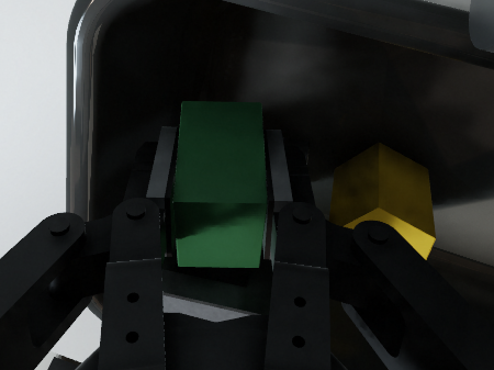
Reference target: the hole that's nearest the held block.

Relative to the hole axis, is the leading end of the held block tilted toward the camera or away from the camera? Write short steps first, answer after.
Leading end at (219, 214)
30 mm back along its center line: (220, 161)
If it were straight, that would be at (221, 147)
The difference has a component of 12.7 px toward the camera
At about 2.07 px/mm, that's 12.7 / 2.07 = 6.1 mm
Its back end leans asin(6.1 / 30) = 12° that way, so its leading end points away from the camera
Answer: Away

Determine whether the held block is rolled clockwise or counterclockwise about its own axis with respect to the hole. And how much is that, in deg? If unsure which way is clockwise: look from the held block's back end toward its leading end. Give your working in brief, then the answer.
Across its leading end, its midline runs from (181, 214) to (257, 215)
Matched to the hole, that would run from (183, 206) to (256, 223)
So it's rolled about 13° counterclockwise
Answer: Counterclockwise, 13 degrees

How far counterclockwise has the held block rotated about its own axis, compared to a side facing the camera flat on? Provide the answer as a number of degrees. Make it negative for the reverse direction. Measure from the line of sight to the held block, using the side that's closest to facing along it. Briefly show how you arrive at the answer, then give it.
Across its leading end, its midline runs from (181, 214) to (257, 215)
Square to the camera, that would run from (181, 213) to (257, 215)
So it's rolled about 0°
Answer: 0

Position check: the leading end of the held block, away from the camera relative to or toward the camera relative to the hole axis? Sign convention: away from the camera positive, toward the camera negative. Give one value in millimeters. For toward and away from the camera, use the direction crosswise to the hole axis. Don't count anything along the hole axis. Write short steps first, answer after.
Leading end at (219, 214), hole at (218, 230)
Gap along the axis ≈ 10.0 mm
Pushed straight in, it lands at (219, 235)
Its miss has a component of 4.1 px toward the camera
Scale that way ≈ 2.17 px/mm
Offset = 4.1 / 2.17 = 1.9 mm
Answer: -1.9

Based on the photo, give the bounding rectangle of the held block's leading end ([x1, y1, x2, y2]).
[177, 168, 259, 268]

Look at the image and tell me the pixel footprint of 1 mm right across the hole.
2.8

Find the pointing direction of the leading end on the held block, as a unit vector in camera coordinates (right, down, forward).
[-0.02, 0.74, 0.67]

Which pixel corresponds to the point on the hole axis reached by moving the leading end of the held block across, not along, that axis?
(219, 210)

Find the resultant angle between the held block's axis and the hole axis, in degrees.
12 degrees
